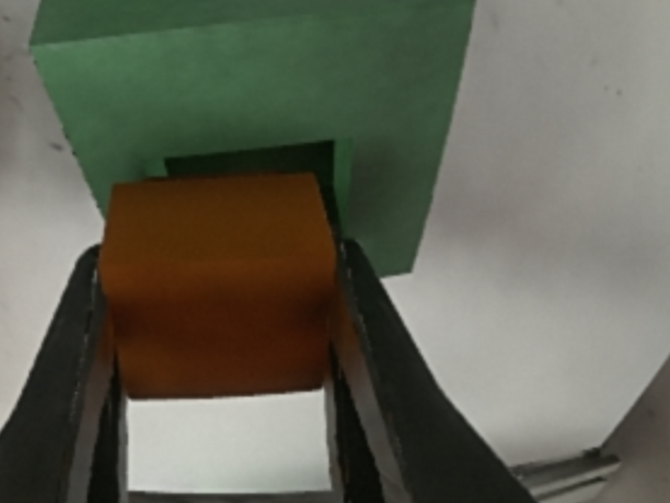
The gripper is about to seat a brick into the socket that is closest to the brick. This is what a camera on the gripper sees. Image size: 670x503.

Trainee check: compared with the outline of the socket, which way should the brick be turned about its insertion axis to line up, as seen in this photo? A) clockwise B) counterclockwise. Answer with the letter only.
B
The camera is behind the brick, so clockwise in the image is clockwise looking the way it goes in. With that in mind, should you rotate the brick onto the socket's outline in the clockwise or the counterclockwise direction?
Rotate it in the counterclockwise direction.
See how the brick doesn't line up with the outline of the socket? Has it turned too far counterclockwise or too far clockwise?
clockwise
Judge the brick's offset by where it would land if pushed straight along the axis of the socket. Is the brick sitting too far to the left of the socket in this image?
Yes
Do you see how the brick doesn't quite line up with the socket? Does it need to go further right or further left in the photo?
It needs to go further right.
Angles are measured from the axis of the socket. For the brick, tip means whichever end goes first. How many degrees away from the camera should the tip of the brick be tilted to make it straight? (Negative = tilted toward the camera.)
-19°
